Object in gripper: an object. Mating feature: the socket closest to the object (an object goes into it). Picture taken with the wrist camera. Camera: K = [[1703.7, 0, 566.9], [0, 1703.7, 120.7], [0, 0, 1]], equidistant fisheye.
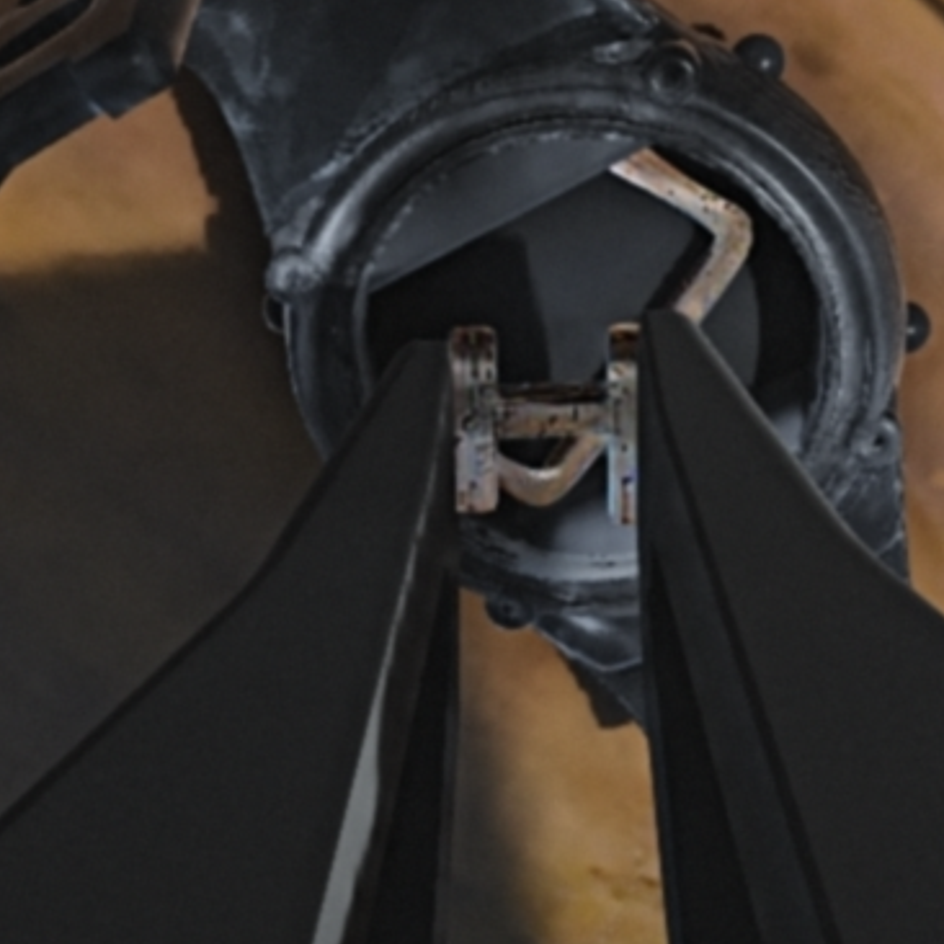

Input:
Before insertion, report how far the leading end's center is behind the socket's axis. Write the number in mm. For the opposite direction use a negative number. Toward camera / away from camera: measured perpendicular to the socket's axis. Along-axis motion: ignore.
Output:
0.0

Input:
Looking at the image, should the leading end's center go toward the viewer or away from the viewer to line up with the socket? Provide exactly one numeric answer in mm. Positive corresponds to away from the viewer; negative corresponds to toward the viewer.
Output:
0.0

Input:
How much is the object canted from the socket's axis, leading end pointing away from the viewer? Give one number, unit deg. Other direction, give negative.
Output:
5

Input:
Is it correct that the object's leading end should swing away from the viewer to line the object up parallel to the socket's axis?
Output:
no

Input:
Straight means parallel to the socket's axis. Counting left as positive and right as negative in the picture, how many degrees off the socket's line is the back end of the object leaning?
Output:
-5°

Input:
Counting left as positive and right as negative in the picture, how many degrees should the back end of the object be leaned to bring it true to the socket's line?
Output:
5°

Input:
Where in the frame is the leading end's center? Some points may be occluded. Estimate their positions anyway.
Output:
(551, 416)

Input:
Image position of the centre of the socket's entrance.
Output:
(585, 364)

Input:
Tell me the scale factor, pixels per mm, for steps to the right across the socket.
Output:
13.5

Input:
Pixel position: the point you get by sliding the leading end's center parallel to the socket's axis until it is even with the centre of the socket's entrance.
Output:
(564, 360)

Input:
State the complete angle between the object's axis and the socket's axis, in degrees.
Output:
7
